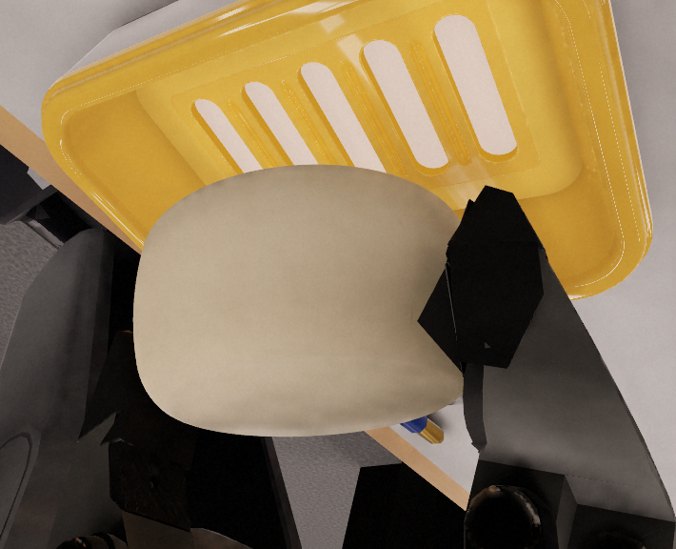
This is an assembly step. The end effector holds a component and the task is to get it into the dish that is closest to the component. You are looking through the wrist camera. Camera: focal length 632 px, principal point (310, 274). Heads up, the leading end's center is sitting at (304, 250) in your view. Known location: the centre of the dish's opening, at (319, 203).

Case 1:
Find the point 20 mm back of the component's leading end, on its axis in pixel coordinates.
(309, 339)
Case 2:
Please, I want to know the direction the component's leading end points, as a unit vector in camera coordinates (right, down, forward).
[-0.05, -0.89, 0.45]
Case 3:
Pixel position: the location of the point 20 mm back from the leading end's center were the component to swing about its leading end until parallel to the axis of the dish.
(276, 328)
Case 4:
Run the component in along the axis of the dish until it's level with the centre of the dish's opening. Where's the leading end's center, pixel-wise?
(325, 191)
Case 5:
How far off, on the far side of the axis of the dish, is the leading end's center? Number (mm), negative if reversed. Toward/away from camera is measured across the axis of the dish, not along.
-4.5
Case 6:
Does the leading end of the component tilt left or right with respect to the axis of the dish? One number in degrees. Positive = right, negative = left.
-20
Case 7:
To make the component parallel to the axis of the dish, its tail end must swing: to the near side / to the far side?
near side
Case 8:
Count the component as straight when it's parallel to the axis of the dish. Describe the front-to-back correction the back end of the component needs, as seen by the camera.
Leaning toward the camera
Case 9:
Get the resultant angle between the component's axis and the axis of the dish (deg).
21
